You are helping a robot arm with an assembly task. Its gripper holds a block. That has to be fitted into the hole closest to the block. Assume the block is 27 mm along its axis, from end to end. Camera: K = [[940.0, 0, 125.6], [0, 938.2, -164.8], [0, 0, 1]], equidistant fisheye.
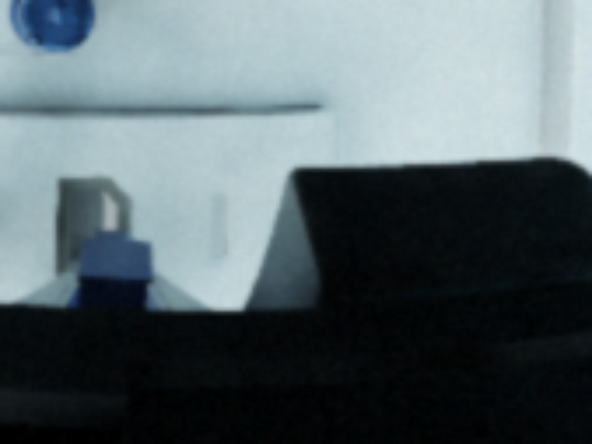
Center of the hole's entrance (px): (93, 233)
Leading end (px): (114, 269)
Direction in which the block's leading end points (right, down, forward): [0.00, 0.05, 1.00]
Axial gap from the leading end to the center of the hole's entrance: 14.6 mm
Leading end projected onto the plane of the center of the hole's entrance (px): (96, 250)
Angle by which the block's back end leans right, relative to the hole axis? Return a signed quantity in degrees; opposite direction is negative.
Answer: -15
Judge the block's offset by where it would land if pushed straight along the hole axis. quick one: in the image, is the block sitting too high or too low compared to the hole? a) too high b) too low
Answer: b
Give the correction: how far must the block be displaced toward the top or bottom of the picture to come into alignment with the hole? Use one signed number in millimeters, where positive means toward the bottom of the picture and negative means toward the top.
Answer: -3.6 mm
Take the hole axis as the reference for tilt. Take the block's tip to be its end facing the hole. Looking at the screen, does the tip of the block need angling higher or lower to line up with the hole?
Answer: Lower
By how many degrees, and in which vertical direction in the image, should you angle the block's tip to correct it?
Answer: 7° down
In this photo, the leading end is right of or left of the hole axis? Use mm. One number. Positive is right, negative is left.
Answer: 0.5
